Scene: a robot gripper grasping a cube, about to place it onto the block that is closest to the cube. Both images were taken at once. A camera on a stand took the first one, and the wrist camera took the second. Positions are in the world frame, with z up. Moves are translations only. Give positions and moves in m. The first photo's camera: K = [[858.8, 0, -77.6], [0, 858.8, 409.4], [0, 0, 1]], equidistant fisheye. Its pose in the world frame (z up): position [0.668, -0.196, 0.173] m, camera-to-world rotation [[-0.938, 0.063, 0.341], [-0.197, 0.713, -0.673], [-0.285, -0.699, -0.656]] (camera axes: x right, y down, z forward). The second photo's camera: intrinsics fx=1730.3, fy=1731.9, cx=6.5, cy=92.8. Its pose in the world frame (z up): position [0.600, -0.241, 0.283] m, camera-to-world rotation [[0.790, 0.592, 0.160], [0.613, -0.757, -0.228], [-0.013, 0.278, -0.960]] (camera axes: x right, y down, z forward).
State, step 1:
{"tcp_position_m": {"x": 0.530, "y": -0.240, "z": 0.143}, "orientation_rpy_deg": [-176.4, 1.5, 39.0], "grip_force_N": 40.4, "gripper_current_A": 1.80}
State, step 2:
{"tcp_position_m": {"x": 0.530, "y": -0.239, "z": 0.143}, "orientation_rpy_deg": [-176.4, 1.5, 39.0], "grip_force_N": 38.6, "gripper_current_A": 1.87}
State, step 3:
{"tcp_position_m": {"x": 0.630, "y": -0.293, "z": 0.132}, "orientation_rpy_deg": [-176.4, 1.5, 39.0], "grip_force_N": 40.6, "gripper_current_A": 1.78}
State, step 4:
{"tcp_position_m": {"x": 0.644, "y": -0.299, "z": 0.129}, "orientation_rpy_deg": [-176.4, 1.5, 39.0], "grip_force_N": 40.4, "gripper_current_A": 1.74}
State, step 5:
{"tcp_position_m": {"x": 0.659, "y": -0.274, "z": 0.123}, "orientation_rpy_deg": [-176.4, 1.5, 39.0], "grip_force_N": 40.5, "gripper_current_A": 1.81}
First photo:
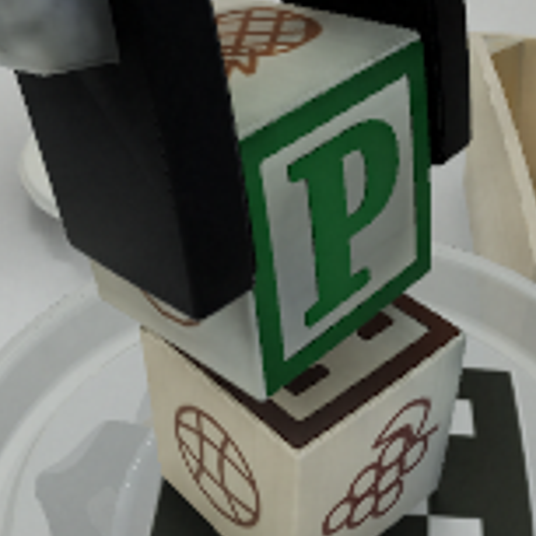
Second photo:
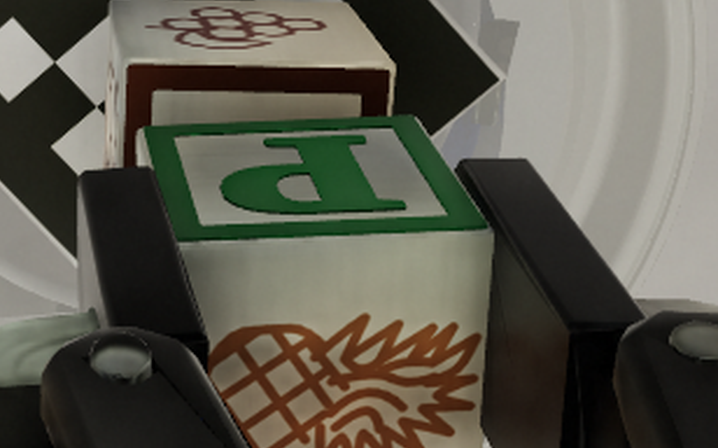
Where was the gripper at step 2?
{"x": 0.530, "y": -0.239, "z": 0.143}

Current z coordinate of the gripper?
0.123 m

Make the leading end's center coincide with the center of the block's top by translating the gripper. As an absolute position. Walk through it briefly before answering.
Now at {"x": 0.659, "y": -0.274, "z": 0.123}
Move by {"x": -0.004, "y": 0.002, "z": -0.005}
x: 0.659 - 0.004 = 0.655
y: -0.274 + 0.002 = -0.272
z: 0.123 - 0.005 = 0.118
Final answer: {"x": 0.655, "y": -0.272, "z": 0.118}

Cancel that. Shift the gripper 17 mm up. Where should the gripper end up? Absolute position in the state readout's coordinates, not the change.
{"x": 0.659, "y": -0.274, "z": 0.140}
